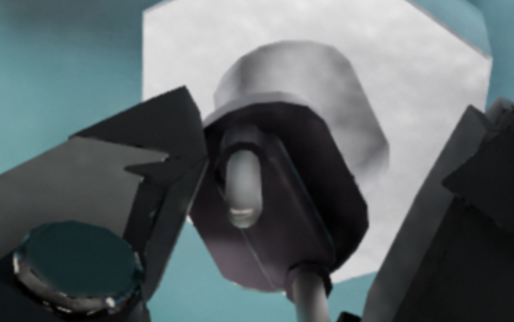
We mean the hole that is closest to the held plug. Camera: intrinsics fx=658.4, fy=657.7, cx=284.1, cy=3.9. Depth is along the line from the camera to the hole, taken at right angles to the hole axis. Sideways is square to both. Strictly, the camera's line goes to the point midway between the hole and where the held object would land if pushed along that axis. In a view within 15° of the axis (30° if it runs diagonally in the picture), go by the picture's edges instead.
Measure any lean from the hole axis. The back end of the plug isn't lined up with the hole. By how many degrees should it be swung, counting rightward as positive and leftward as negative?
-13°
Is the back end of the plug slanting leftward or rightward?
It slants rightward.
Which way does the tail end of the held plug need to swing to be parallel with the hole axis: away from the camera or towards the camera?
away
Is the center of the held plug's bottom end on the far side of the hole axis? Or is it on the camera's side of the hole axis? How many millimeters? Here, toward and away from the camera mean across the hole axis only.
0 mm
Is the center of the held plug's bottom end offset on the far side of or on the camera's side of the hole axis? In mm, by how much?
0 mm
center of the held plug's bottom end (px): (272, 182)
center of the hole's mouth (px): (299, 129)
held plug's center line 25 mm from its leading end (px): (280, 273)
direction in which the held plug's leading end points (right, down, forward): [-0.06, -0.15, 0.99]
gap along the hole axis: 20 mm
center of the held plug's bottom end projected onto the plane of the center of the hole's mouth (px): (299, 128)
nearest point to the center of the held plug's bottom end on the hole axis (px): (272, 183)
